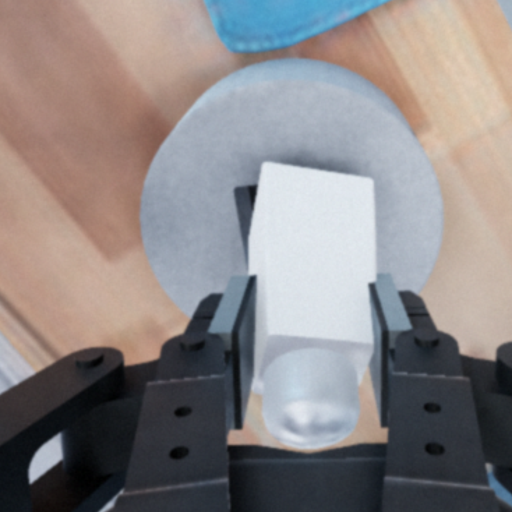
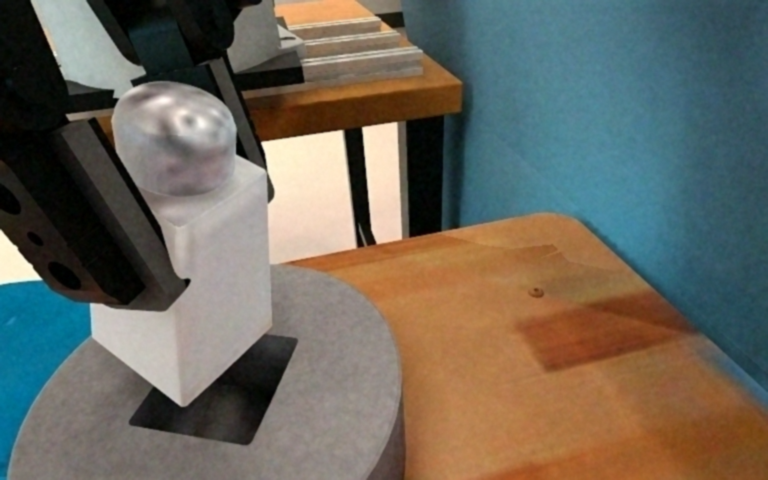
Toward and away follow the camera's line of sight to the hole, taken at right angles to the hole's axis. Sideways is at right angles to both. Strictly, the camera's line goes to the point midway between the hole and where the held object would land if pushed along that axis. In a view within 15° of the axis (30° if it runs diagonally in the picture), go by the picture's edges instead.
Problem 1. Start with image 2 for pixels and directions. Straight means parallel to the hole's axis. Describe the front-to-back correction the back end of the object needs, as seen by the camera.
Leaning away from the camera
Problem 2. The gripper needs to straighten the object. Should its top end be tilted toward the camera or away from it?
away
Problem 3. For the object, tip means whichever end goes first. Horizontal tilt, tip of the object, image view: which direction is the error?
Left
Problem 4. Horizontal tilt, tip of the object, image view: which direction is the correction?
Right
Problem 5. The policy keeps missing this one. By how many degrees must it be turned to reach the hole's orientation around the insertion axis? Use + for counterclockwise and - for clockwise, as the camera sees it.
18°
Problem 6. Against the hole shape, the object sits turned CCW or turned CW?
CW
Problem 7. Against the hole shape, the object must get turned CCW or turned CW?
CCW
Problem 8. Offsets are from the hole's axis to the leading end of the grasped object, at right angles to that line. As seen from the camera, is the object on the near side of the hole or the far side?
far
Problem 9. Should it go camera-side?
Yes.
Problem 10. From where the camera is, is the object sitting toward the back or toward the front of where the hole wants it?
back
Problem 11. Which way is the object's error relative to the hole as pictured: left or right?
Left
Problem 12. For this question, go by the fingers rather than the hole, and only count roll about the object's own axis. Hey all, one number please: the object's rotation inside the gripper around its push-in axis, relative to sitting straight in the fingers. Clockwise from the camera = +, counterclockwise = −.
12°
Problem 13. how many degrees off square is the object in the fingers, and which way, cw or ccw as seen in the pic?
12° cw
